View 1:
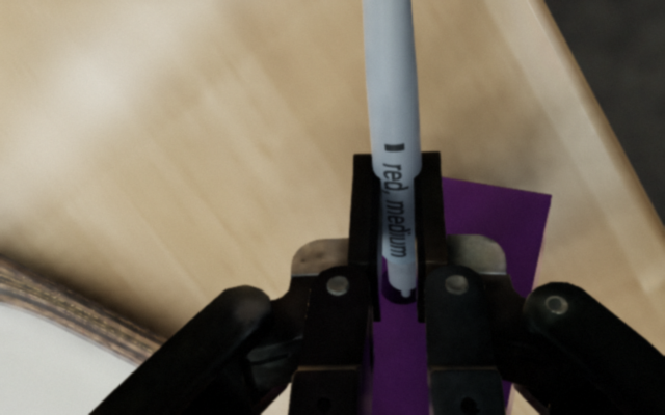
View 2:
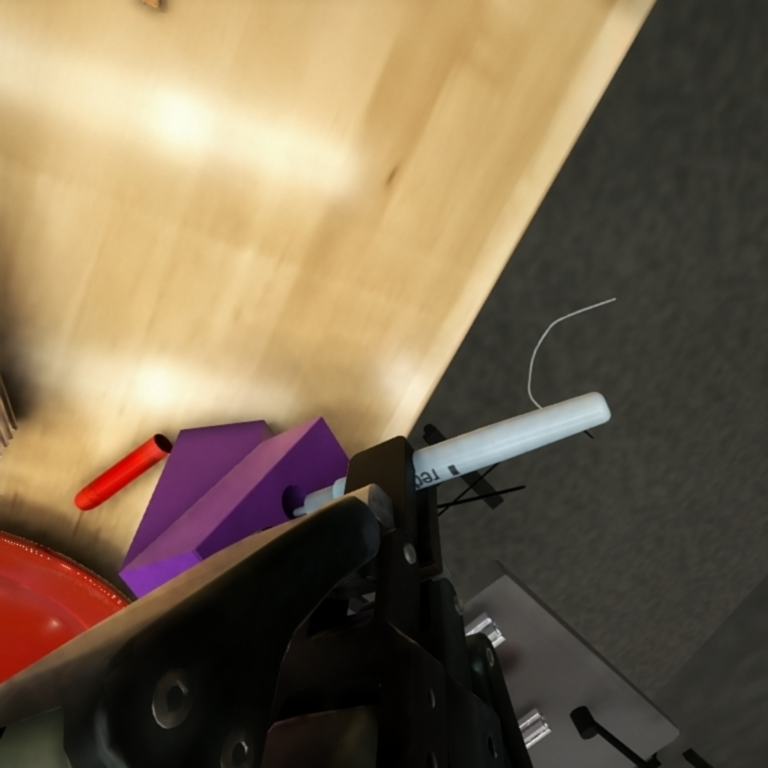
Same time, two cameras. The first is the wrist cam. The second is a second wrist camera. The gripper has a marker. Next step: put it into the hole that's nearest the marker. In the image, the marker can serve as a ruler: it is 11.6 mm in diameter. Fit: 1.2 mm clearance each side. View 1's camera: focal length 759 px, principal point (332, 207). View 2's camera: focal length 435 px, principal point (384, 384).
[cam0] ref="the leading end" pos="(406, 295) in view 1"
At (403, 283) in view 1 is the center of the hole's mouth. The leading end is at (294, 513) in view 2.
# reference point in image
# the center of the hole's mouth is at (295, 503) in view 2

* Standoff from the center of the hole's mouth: 0.2 mm
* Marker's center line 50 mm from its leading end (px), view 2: (412, 472)
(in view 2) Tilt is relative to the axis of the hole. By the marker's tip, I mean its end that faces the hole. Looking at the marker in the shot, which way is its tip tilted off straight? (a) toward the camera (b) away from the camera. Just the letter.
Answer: a
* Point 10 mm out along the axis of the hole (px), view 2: (315, 496)
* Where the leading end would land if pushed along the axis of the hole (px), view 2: (293, 513)
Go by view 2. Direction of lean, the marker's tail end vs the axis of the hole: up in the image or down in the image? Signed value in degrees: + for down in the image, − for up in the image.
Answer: -1.3
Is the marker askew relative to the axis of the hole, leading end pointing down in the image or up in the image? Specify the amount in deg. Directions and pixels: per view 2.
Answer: Down, 1.3 degrees
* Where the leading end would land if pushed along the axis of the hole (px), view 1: (406, 295)
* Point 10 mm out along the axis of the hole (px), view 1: (401, 265)
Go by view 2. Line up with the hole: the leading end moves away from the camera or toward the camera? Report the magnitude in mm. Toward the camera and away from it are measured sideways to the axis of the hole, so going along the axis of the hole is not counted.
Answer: Away, 2.4 mm
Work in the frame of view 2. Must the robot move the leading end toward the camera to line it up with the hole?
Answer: No
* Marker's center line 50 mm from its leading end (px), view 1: (398, 175)
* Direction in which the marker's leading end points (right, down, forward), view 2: [-0.83, 0.38, 0.40]
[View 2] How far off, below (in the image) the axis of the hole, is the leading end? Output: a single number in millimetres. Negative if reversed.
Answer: +3.3
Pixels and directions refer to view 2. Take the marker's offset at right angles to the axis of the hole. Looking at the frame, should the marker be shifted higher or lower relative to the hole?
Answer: Higher
